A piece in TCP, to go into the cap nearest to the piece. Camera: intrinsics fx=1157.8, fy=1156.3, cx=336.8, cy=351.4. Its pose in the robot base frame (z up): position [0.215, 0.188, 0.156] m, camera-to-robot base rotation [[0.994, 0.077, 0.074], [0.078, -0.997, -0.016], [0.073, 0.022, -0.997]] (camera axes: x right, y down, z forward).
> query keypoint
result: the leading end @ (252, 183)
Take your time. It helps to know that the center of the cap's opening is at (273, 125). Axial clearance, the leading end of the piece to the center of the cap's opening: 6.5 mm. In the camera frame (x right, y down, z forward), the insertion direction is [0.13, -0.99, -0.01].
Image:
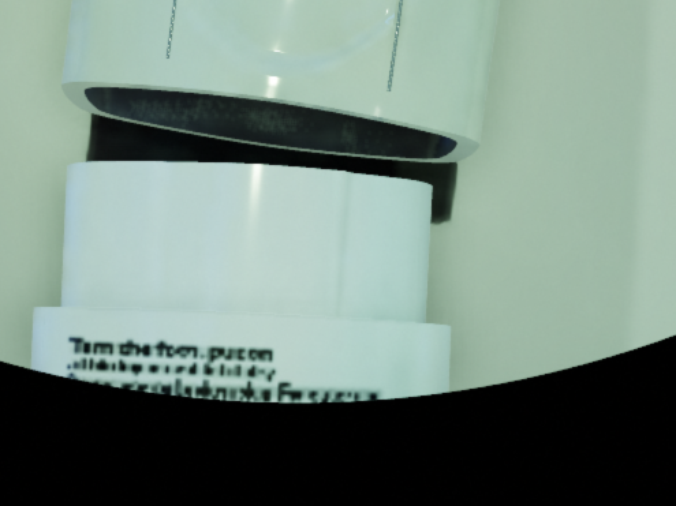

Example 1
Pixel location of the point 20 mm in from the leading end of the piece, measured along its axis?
(244, 361)
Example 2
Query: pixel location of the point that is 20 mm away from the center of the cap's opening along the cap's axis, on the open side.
(250, 304)
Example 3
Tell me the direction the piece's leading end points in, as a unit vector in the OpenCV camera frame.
[0.04, -1.00, 0.02]
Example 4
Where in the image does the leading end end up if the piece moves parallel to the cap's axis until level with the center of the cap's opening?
(259, 125)
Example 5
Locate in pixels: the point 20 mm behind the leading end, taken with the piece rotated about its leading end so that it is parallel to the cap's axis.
(229, 359)
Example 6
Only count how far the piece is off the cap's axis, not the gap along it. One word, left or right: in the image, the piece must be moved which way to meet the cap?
right
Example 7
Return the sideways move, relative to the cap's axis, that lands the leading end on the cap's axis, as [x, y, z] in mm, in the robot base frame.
[1.6, -0.1, 1.8]
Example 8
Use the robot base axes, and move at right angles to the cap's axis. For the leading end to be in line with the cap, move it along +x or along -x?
+x
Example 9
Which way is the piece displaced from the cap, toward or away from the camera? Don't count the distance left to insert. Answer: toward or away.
away
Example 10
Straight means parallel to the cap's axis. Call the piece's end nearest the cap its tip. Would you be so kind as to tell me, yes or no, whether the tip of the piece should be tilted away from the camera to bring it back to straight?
No
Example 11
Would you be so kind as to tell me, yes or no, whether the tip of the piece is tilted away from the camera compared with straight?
Yes
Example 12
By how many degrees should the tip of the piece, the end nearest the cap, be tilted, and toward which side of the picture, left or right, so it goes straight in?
5° to the right
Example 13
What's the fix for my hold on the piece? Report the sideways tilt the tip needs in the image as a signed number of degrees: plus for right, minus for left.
5°
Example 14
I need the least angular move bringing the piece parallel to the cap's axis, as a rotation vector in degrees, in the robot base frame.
[2, 0, -5]
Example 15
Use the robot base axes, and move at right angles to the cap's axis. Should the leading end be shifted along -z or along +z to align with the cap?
+z
